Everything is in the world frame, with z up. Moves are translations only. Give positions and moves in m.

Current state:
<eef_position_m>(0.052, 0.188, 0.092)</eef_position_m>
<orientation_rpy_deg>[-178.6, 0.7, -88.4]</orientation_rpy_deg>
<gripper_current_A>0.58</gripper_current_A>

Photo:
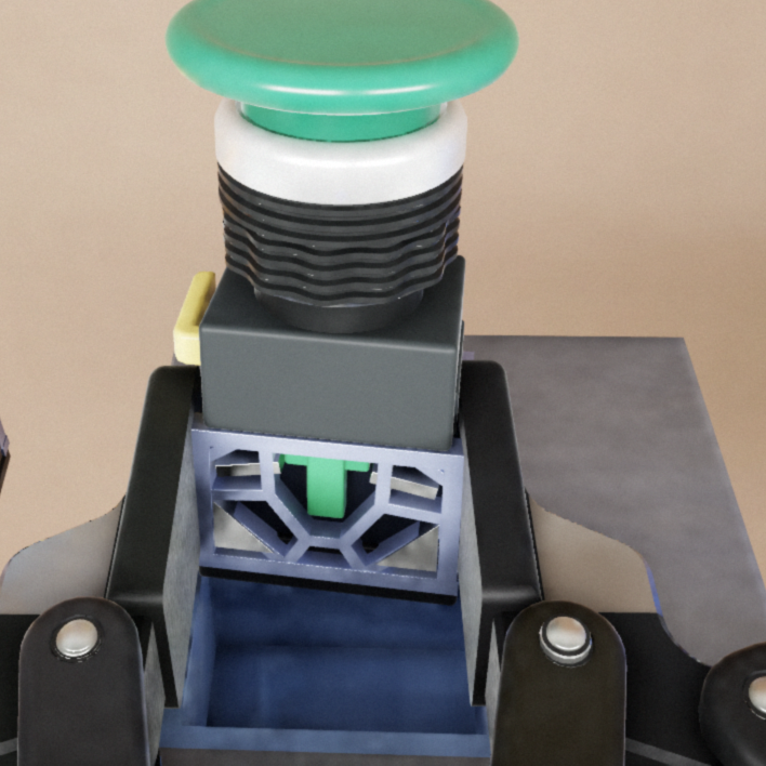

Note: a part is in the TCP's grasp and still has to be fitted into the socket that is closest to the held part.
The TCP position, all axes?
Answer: (0.052, 0.188, 0.092)

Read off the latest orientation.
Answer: [-178.6, 0.7, -88.4]
